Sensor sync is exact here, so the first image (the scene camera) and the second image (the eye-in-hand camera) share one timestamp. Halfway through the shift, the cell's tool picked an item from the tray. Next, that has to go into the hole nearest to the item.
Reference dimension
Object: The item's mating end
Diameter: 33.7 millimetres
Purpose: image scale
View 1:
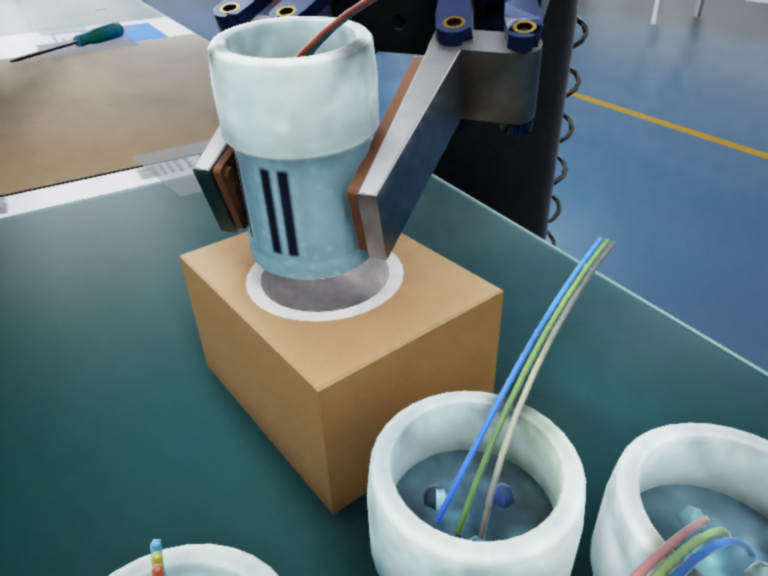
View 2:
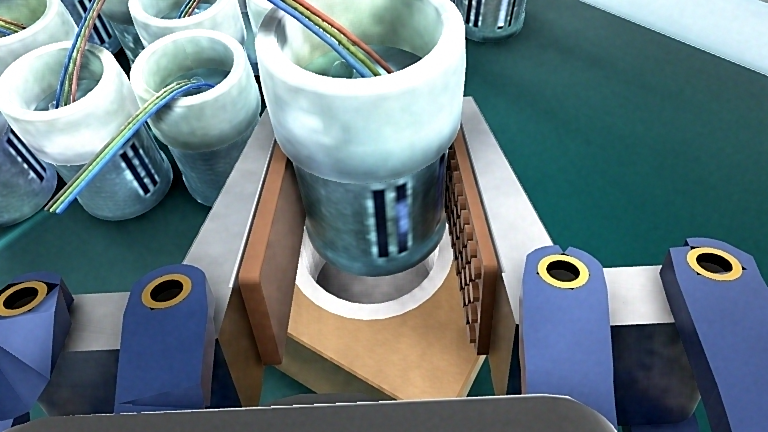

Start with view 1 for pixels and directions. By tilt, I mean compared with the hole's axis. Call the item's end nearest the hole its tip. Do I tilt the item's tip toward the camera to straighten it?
Yes.
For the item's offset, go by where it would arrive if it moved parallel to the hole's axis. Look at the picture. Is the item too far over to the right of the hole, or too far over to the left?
left
